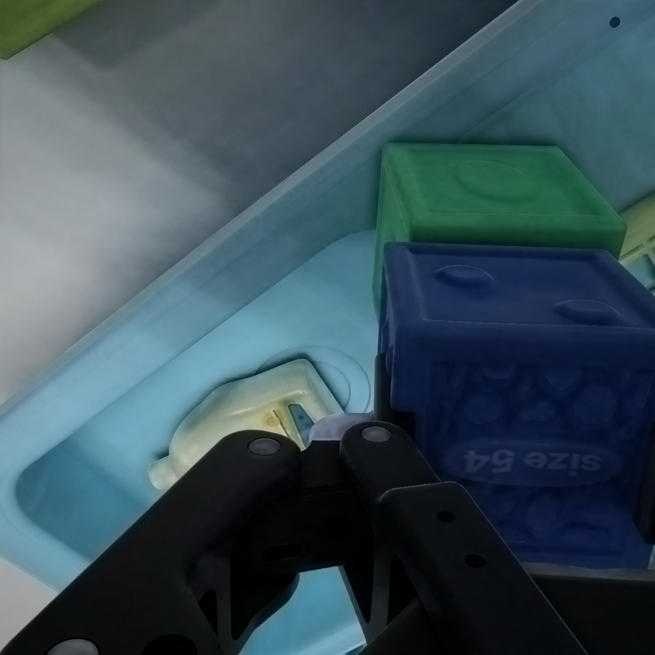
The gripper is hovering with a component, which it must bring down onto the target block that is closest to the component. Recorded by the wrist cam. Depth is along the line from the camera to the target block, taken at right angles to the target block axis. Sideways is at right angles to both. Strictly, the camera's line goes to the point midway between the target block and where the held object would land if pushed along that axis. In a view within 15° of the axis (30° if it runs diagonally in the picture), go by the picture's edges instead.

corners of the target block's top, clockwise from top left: (412, 221), (632, 223), (581, 398), (391, 400)
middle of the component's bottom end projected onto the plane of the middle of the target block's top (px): (475, 327)
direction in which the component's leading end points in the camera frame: [0.04, -0.40, 0.92]
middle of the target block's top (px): (504, 317)
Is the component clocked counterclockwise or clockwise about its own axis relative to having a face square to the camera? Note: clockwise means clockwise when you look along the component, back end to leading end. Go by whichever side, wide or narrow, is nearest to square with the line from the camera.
clockwise
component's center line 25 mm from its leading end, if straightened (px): (509, 408)
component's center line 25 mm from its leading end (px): (500, 392)
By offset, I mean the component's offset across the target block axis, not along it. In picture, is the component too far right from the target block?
No
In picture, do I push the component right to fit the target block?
Yes
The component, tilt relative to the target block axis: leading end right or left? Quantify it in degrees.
0.9° right
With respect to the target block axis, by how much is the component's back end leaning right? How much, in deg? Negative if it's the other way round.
-0.9
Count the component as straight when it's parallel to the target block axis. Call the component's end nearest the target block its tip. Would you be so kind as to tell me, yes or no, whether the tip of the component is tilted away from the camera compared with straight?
Yes
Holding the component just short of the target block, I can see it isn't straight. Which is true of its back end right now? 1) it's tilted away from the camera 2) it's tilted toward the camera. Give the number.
2
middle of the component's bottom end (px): (483, 345)
